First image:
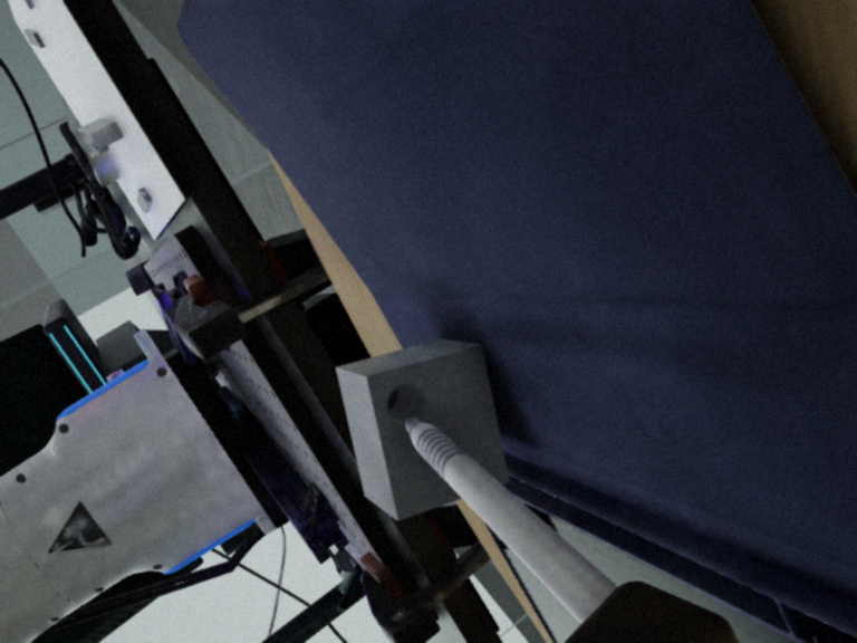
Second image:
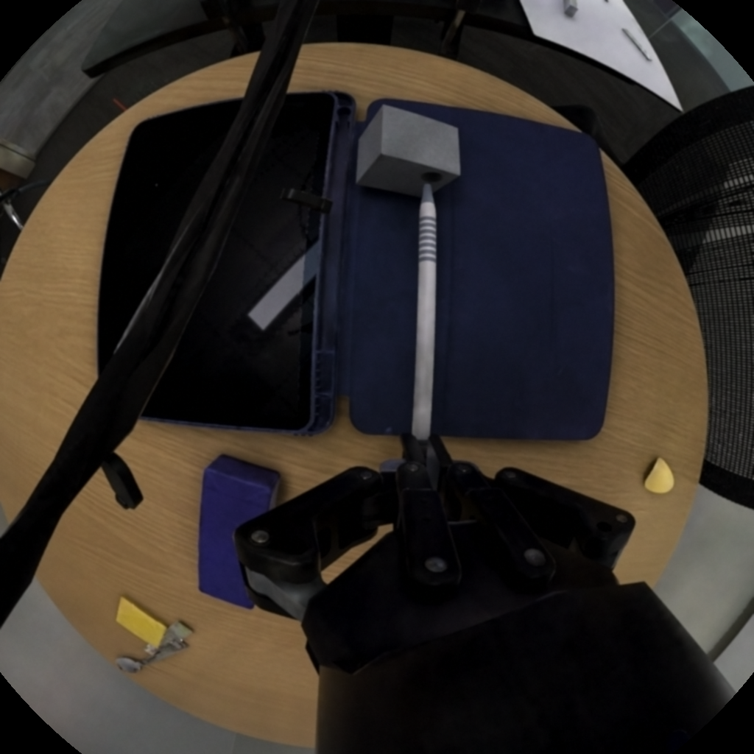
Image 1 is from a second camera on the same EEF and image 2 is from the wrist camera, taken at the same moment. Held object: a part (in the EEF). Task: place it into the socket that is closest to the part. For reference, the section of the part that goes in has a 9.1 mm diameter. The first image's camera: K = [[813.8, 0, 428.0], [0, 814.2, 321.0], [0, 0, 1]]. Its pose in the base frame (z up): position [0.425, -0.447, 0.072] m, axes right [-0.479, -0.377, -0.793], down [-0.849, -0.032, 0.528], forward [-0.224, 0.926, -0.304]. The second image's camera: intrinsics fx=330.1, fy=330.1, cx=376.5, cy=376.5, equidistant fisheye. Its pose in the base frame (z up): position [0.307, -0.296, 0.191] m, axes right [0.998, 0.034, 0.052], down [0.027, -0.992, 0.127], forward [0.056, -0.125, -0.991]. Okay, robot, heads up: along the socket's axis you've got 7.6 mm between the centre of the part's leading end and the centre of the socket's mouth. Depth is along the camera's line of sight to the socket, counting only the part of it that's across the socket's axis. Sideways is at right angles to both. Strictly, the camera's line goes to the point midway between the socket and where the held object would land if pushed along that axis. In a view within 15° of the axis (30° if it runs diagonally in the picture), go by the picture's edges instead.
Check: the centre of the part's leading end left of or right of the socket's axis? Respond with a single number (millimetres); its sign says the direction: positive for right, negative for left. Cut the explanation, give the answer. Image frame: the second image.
-3
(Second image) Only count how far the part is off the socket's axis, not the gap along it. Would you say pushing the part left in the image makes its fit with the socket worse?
Yes
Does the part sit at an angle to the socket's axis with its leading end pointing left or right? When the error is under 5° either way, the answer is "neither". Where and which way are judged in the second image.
neither
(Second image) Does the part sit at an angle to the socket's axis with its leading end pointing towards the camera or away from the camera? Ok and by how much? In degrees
away, 8°
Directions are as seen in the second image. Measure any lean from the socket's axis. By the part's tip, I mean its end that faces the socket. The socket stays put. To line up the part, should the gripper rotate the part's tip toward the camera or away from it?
Rotate the tip 8° toward the camera.
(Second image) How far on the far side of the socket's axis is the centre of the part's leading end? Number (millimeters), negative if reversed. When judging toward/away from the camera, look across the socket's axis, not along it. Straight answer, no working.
-5
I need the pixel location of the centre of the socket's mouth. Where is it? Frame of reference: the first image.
(406,404)
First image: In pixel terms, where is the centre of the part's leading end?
(410,423)
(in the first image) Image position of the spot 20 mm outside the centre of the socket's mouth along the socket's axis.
(430,412)
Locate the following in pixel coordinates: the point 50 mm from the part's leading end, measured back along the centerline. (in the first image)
(459,470)
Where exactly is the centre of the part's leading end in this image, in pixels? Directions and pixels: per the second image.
(427,184)
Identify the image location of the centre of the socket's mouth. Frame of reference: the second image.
(431,177)
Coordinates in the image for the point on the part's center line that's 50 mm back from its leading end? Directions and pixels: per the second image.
(427,262)
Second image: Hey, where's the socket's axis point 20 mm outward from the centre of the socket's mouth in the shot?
(432,206)
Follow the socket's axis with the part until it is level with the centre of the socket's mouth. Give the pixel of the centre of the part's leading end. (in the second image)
(427,173)
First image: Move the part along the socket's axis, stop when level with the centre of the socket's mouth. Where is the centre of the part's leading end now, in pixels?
(402,419)
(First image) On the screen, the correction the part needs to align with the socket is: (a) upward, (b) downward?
(a) upward
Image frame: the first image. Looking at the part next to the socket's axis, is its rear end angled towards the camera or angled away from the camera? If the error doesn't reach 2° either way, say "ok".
towards
